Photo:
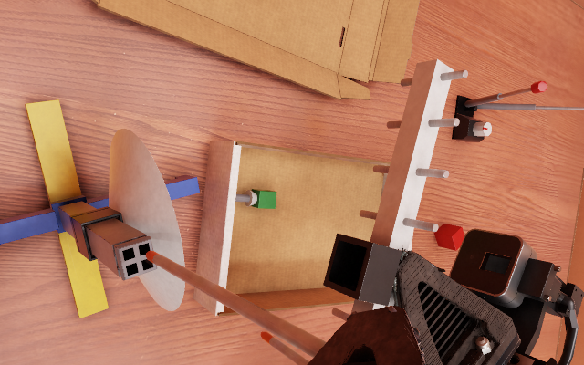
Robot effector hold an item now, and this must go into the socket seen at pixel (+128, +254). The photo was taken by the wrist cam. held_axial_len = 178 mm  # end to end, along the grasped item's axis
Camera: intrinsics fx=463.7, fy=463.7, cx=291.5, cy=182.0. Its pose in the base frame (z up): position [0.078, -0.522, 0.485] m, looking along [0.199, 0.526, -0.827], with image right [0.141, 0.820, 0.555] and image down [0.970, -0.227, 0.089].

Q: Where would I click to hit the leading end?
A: (148, 254)
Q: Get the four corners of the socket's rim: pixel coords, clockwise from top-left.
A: (122, 250), (133, 247), (135, 257), (124, 261)
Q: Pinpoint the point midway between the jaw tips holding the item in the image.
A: (376, 329)
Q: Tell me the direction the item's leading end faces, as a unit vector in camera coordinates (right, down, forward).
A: [-0.59, -0.06, 0.81]
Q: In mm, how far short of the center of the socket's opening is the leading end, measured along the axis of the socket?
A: 17.0 mm
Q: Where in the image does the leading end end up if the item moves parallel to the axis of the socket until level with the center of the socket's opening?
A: (139, 247)
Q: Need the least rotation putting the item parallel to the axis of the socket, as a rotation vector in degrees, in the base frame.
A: [2, 1, 0]
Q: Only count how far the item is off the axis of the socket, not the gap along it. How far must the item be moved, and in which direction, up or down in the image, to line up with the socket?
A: 3.1 mm down
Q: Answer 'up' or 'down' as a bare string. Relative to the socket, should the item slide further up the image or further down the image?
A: down
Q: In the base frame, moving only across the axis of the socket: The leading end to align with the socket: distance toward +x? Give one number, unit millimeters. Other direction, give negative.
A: 2.1
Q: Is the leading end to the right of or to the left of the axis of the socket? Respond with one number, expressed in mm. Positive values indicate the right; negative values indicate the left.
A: 5.8
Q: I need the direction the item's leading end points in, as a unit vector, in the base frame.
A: [0.02, -0.04, -1.00]
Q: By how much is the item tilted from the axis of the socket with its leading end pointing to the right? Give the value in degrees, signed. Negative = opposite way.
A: -2
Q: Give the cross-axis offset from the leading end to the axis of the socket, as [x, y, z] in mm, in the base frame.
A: [2.1, -6.2, 0.0]
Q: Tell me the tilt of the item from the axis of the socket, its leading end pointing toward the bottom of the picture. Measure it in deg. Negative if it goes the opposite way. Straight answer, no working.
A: 1
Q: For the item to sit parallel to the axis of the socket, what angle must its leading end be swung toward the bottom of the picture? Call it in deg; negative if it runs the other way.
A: -1
